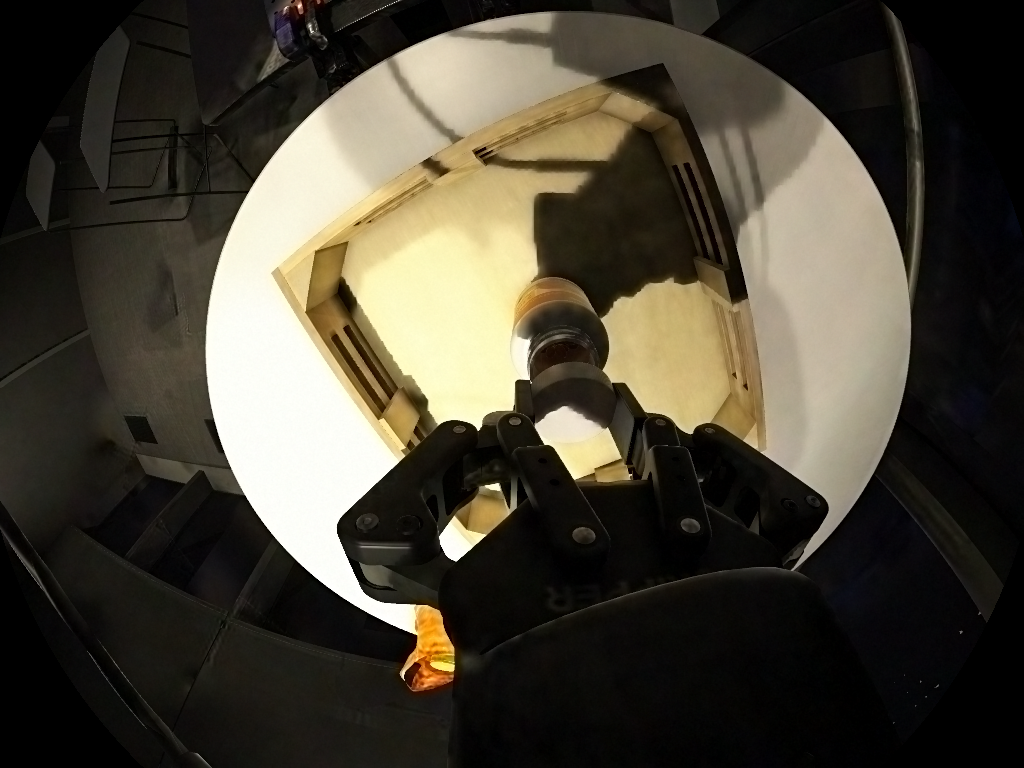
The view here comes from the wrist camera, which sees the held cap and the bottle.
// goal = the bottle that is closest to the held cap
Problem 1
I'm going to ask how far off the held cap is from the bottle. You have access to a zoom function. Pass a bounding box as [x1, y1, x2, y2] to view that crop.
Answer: [490, 280, 650, 440]
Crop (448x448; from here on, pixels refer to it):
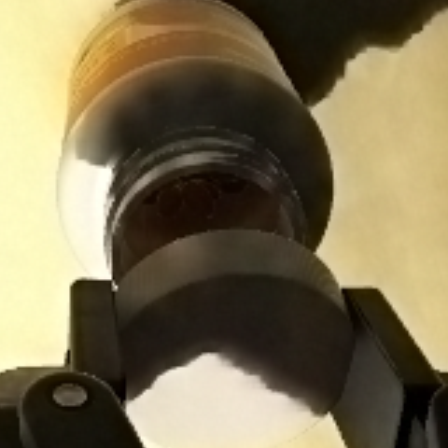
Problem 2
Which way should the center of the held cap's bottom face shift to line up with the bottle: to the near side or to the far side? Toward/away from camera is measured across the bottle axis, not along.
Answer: near side
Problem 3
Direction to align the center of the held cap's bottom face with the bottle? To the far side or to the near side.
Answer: near side
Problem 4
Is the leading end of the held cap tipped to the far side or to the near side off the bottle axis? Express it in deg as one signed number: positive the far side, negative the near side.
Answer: -11
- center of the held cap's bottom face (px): (224, 327)
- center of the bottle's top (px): (208, 254)
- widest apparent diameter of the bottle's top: 196 px
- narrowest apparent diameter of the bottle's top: 175 px
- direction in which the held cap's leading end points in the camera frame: [0.00, -0.63, 0.78]
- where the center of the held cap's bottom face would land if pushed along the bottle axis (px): (214, 280)
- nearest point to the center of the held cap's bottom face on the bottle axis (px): (217, 300)
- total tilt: 11°
